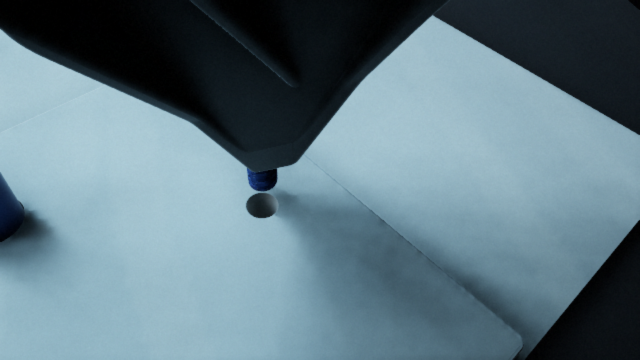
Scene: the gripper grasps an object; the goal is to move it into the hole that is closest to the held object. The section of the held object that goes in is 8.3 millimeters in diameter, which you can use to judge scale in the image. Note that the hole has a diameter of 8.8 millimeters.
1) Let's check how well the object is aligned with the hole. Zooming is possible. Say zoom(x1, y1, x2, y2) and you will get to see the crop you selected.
zoom(220, 130, 320, 230)
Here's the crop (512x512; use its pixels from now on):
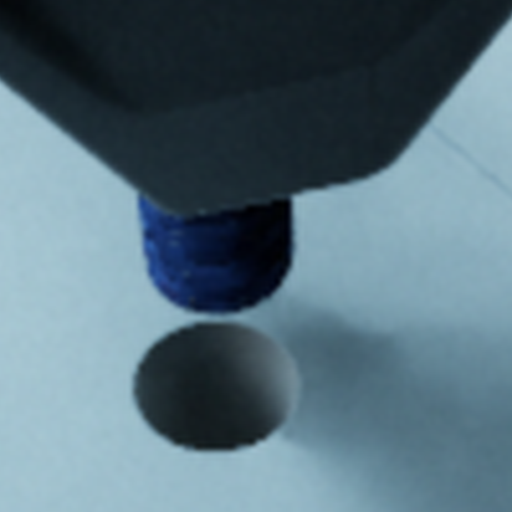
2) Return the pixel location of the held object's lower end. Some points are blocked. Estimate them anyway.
(219, 252)
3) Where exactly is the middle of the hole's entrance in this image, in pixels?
(216, 384)
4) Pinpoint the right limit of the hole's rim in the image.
(297, 380)
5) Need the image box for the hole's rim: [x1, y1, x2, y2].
[136, 321, 296, 449]
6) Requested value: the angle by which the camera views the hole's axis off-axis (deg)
37
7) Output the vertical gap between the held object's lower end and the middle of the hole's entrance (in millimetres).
6.6
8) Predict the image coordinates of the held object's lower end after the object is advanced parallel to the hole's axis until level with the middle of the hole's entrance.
(222, 326)
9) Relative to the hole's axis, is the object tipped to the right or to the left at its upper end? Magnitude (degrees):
1° left
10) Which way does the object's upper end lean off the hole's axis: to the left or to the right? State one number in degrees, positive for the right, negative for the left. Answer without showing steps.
-1
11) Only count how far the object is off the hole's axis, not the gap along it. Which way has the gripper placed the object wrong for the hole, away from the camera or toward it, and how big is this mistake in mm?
Away from the camera, 4.1 mm.
